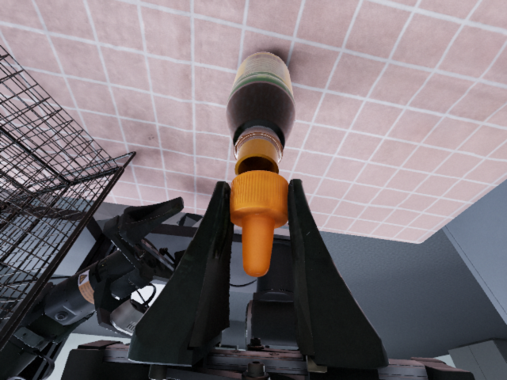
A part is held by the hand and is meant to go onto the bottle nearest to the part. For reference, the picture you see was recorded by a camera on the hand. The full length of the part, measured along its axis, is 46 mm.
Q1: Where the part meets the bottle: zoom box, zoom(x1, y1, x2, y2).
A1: zoom(150, 120, 370, 340)
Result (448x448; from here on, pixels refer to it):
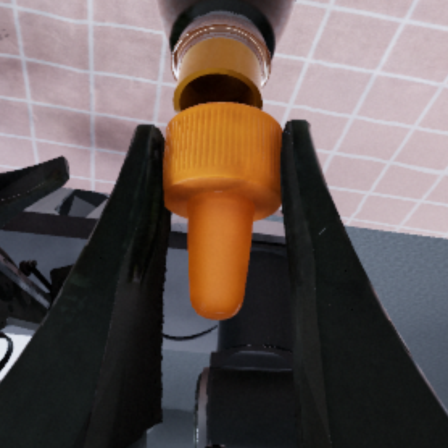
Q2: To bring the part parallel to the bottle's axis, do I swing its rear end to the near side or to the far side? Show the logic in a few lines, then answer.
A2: If it were straight, the part would be seen about 44° from end-on
It's seen about 58° from end-on
Its rear end leans 58 - 44 = 14° to the far side, so its leading end points to the near side
Answer: near side
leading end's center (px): (224, 135)
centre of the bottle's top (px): (217, 105)
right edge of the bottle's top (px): (262, 107)
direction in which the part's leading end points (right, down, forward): [0.04, -0.86, 0.51]
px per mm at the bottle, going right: 3.5
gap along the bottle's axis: 10.9 mm
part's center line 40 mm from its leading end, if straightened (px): (217, 273)
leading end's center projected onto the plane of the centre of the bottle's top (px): (225, 108)
